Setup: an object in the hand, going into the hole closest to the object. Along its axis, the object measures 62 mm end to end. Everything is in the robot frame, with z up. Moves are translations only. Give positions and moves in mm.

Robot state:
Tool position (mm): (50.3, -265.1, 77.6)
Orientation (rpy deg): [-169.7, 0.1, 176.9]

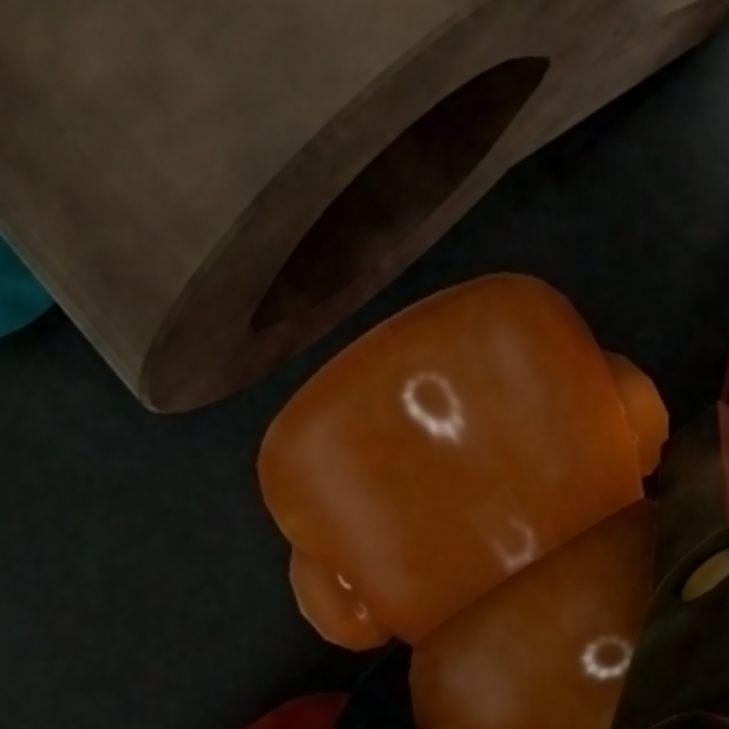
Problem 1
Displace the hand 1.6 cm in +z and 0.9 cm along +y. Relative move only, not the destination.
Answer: (0.0, 9.0, 16.0)
